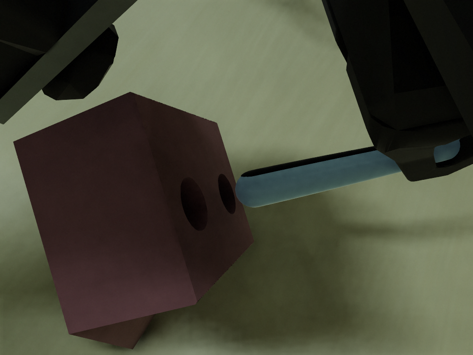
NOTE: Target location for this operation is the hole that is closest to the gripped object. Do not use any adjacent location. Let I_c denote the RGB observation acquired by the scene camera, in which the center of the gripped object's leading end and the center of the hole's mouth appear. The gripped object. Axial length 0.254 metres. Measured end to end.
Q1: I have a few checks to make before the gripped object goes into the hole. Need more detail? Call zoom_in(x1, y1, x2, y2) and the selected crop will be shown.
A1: zoom_in(160, 40, 410, 290)
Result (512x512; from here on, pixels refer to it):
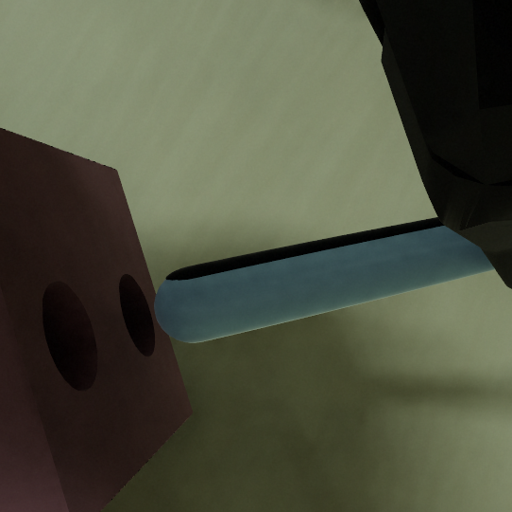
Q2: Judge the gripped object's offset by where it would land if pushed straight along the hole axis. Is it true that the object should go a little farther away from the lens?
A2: Yes
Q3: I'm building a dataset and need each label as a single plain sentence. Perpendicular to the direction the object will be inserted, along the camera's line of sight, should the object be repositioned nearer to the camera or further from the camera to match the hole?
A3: It should be repositioned further from the camera.
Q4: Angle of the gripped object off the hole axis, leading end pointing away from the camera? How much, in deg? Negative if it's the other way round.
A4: -5.8
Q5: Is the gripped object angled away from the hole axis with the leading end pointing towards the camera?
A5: yes
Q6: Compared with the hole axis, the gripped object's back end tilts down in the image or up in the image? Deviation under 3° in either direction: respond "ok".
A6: down
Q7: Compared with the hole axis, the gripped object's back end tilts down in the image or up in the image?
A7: down
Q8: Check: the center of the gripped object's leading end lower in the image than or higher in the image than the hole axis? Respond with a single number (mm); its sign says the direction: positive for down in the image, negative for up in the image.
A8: 0.7
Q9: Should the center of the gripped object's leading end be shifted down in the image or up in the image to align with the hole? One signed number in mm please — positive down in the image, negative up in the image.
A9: -0.7
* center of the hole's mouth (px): x=137, y=314
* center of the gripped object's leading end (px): x=155, y=313
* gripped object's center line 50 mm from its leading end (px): x=450, y=253
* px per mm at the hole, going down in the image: 5.3
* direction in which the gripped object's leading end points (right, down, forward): [-0.97, 0.20, 0.16]
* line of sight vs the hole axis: 73.2°
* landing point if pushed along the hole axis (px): x=125, y=322
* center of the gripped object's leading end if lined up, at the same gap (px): x=165, y=306
